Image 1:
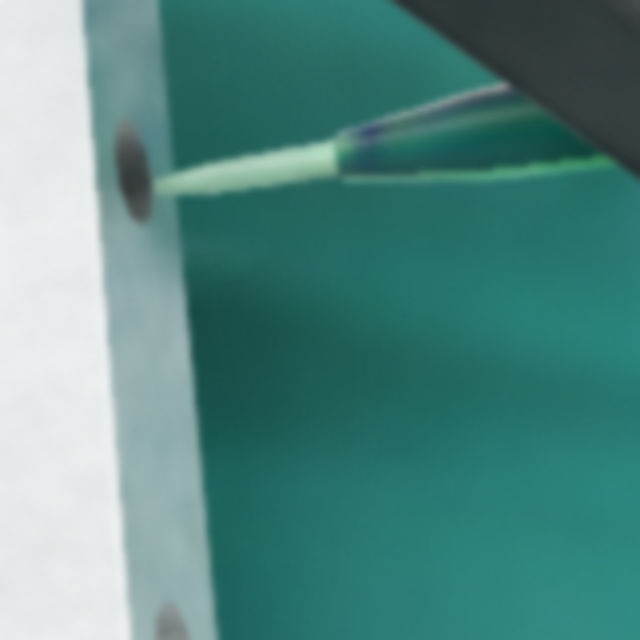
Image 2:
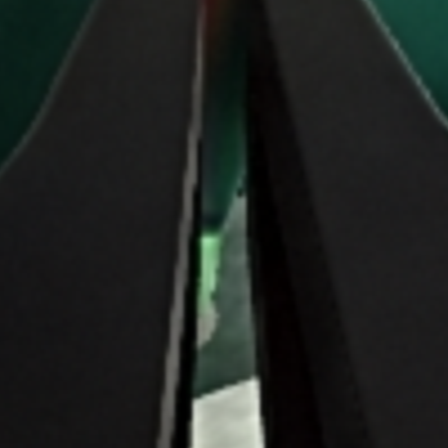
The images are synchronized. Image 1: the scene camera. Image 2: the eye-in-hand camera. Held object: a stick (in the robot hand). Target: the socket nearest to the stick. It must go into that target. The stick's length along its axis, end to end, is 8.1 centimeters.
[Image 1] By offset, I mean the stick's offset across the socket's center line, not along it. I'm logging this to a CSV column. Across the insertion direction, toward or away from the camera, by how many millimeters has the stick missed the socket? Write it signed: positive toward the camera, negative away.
2

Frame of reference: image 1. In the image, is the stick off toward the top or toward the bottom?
Bottom
